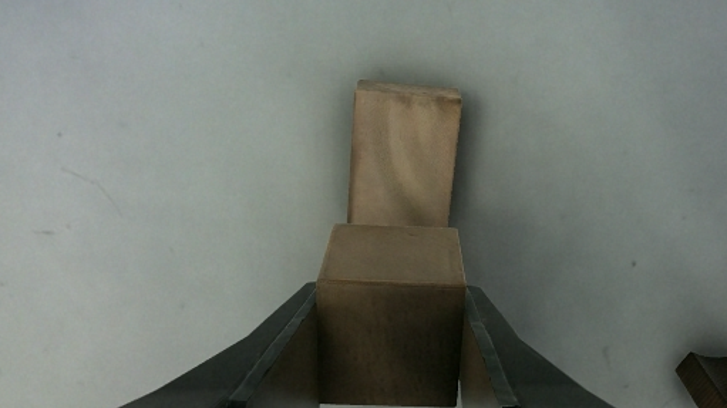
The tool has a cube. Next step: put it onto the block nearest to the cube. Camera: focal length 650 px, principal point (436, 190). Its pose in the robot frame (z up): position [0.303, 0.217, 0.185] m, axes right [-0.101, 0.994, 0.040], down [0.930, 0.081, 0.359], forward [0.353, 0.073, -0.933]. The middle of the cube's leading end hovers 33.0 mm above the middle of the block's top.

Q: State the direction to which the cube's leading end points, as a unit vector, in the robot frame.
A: [0.02, 0.01, -1.00]

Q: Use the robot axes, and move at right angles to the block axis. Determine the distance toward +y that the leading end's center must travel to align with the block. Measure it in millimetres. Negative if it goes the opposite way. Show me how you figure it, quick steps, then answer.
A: Move to the right ≈ 0.2 mm, along [-0.04, 1.00, 0.00]
Move further from the camera ≈ 5.1 mm, along [1.00, 0.04, 0.00]
y: 0.2 × 1.0 + 5.1 × 0.04 = 0.4 mm
So: 0.4

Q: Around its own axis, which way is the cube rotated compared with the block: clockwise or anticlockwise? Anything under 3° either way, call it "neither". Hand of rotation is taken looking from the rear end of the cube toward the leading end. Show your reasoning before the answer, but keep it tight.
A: Across its leading end, its midline runs from (332, 277) to (453, 281)
Matched to the block, that would run from (332, 274) to (453, 283)
So it's rolled about 2° anticlockwise
So: neither

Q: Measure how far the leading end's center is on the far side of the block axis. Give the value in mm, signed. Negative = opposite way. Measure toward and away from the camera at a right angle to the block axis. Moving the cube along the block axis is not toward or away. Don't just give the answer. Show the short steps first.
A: Leading end at (393, 279), block at (395, 241)
Gap along the axis ≈ 33.0 mm
Pushed straight on, it lands at (395, 225)
Its miss has a component of 15.4 px nearer to the camera
Scale that way ≈ 3.03 px/mm
Offset = 15.4 / 3.03 = 5.1 mm
So: -5.1

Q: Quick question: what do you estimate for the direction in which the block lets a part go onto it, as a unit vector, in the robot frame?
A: [0.00, 0.00, -1.00]

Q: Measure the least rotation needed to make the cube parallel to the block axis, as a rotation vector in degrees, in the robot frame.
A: [0, 1, 0]

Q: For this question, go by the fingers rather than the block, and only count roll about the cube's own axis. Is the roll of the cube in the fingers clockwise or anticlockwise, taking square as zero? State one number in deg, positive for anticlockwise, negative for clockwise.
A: -2

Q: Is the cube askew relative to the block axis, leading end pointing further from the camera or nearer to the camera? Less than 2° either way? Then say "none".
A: none
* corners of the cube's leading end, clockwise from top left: (333, 222), (457, 227), (449, 332), (332, 329)
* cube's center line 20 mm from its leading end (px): (390, 321)
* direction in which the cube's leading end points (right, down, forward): [-0.03, -0.34, 0.94]
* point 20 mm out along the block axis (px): (394, 272)
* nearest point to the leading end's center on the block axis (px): (393, 297)
